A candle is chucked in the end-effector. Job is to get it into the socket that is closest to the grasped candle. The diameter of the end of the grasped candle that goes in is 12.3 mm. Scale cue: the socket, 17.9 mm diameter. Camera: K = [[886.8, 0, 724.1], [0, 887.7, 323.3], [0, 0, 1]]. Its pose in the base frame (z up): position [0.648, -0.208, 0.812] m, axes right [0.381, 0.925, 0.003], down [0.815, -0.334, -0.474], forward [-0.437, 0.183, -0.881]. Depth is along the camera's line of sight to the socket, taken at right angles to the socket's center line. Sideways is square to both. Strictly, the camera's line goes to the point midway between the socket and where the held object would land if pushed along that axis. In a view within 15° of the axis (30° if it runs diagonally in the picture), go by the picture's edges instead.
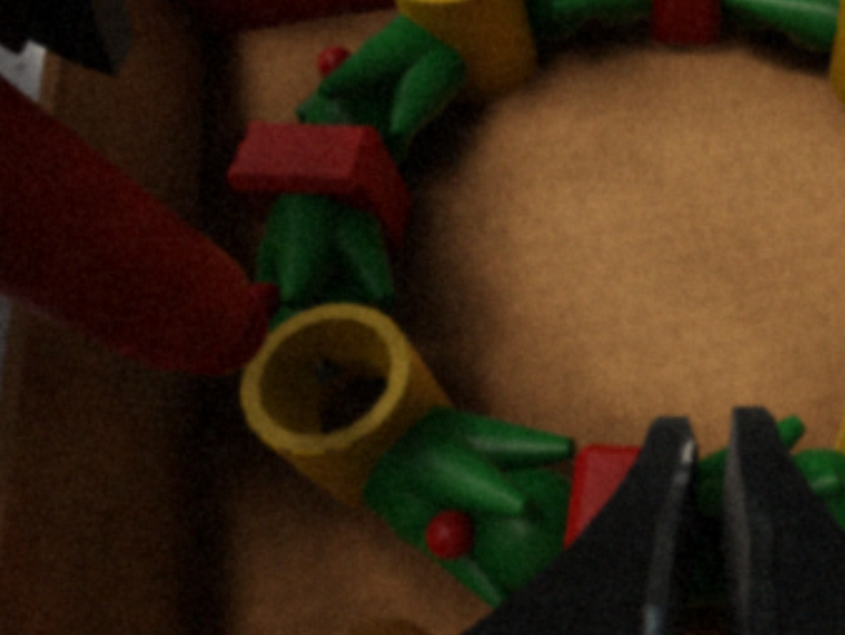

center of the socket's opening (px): (325, 374)
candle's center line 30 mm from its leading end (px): (70, 236)
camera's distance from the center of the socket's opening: 14.0 cm
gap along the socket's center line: 12.6 mm
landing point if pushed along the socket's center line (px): (268, 374)

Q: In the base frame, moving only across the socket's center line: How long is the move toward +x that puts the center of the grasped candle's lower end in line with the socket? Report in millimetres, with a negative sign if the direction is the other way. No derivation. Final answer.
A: 3.1

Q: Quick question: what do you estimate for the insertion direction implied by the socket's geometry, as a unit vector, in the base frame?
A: [0.00, 0.00, -1.00]

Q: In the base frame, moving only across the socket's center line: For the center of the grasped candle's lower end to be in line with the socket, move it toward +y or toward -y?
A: +y

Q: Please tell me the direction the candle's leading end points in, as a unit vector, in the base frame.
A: [-0.15, 0.05, -0.99]

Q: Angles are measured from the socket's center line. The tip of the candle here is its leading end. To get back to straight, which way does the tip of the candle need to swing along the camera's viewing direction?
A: Toward the camera

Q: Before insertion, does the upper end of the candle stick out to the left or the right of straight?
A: left
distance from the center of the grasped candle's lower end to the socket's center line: 8.2 mm
